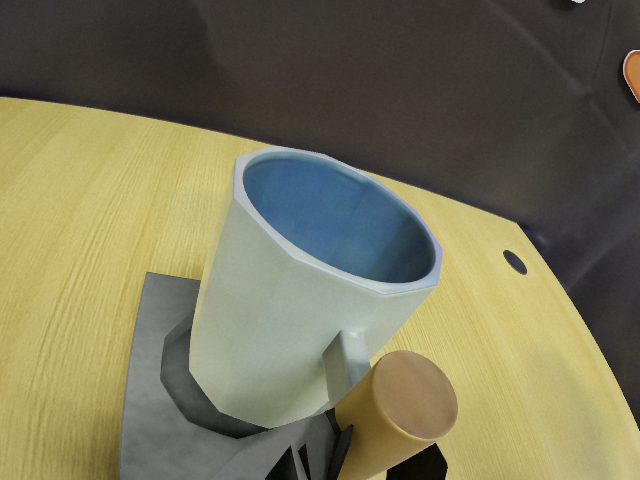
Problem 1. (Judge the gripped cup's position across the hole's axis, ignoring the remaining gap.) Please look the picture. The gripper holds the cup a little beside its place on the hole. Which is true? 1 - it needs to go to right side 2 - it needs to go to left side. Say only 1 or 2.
2

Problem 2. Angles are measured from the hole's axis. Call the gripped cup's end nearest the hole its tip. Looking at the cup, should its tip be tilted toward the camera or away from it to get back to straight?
away

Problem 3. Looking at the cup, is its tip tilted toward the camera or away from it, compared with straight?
toward

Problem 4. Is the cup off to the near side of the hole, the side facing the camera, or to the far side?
far

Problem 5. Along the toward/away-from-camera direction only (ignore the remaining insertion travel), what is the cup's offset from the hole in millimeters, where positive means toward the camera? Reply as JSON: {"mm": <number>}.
{"mm": -4.2}
